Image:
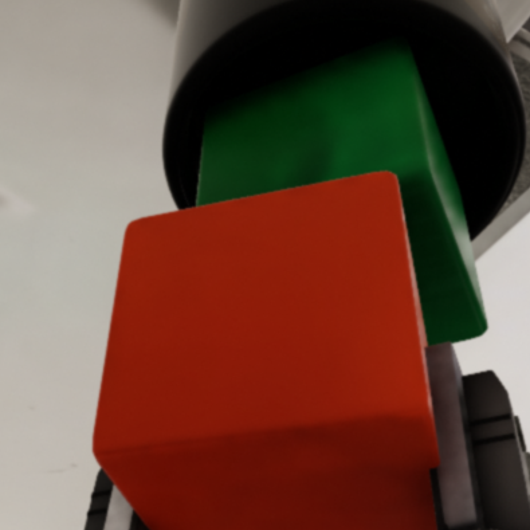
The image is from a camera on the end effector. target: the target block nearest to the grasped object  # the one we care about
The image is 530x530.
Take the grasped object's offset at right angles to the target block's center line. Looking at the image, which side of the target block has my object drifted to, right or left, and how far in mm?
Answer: Left, 12 mm

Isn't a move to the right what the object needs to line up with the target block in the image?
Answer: Yes

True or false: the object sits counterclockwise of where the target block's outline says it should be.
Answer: False.

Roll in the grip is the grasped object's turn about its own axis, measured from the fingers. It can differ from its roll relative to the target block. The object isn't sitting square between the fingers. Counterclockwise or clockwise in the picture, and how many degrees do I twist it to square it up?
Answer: Counterclockwise, 7°

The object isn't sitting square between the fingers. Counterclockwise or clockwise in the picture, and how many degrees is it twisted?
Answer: Clockwise, 7°

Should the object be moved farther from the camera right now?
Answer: Yes

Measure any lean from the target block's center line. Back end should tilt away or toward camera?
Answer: toward

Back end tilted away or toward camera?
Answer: away
